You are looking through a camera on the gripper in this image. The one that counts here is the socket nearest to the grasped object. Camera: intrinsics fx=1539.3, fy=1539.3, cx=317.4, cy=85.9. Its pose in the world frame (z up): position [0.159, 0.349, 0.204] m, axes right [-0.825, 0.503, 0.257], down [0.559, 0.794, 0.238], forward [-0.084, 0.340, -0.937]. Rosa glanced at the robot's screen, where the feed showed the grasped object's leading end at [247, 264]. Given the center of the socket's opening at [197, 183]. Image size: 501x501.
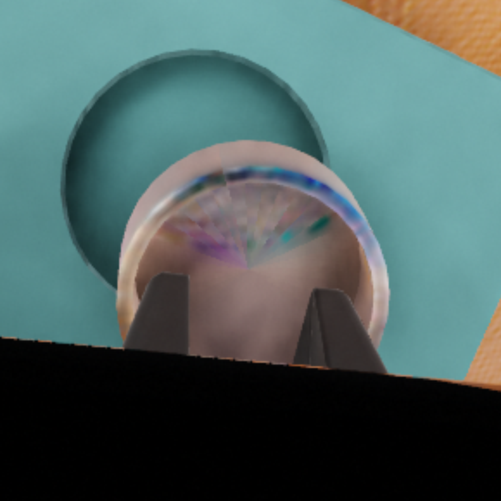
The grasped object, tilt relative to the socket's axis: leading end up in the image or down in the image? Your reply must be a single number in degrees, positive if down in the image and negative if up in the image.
-14

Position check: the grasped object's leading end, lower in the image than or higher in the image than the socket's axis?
Lower

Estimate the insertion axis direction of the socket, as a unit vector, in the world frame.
[0.04, 0.35, -0.94]

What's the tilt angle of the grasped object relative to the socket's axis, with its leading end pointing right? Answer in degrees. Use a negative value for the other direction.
0

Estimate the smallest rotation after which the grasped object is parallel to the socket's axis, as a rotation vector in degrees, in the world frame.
[12, -7, -2]

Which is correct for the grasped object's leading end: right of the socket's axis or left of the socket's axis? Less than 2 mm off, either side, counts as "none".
Right

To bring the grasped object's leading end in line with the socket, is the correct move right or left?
Left

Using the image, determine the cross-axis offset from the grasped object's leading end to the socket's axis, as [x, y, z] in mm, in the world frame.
[-0.8, -9.3, -3.5]
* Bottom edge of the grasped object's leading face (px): [245, 384]
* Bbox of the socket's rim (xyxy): [61, 49, 331, 319]
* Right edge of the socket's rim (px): [332, 184]
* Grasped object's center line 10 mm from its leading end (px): [252, 292]
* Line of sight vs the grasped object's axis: 17 degrees
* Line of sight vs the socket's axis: 1 degree
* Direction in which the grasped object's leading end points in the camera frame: [-0.10, -0.17, 0.98]

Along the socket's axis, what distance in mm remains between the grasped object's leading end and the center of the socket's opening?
Hard to tell from nearly end-on: roughly 9 to 29 mm. A side view would settle it.
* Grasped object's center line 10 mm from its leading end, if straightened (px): [252, 268]
